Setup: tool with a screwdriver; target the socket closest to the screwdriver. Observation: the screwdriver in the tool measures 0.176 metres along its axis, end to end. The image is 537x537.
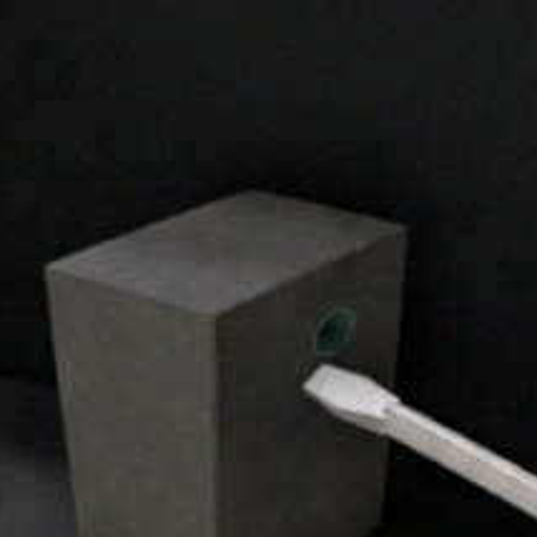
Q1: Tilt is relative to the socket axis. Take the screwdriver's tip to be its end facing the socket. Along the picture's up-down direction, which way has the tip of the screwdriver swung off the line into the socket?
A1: Upward
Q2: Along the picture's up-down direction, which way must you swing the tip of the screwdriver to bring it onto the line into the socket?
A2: Downward
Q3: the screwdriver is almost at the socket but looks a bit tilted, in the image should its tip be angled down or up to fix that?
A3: its tip should be angled down.
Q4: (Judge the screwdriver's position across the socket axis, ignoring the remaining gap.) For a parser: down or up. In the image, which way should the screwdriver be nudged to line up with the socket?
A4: up
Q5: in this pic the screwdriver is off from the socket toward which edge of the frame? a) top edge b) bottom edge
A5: b
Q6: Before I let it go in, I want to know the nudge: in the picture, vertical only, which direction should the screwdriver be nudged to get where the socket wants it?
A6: Up
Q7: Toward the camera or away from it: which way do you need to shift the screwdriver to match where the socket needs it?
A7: Away
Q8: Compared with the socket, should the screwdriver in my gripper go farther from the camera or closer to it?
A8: It should go farther from the camera.
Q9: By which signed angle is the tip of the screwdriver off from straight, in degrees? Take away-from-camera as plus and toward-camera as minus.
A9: -7°
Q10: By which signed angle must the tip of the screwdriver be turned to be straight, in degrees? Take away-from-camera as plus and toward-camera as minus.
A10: +7°
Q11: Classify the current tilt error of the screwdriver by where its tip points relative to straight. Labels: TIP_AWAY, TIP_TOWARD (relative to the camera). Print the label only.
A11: TIP_TOWARD
